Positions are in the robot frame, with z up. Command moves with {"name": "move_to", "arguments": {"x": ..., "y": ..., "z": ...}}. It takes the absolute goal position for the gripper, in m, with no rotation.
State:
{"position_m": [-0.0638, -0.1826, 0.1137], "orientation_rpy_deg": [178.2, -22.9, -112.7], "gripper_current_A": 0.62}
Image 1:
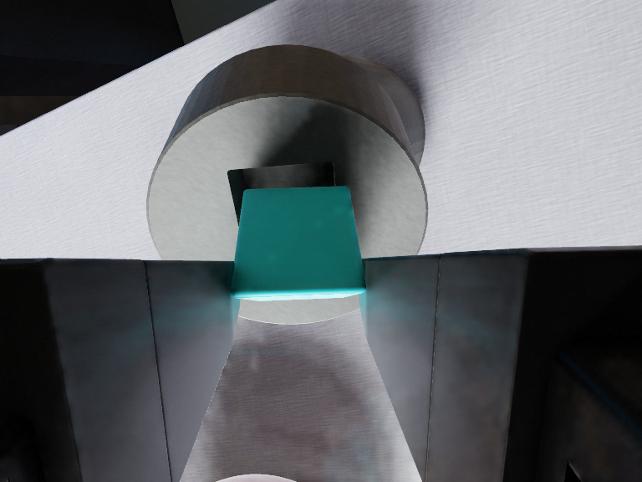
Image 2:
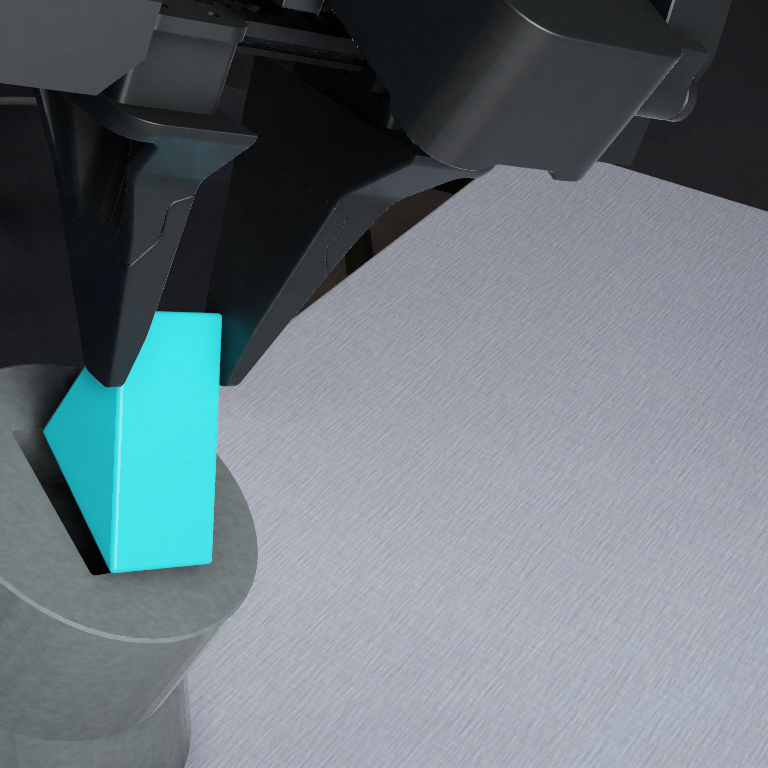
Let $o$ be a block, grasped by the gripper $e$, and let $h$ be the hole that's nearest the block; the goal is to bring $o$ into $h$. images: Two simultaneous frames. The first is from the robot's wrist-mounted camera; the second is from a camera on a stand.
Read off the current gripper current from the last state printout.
0.62 A
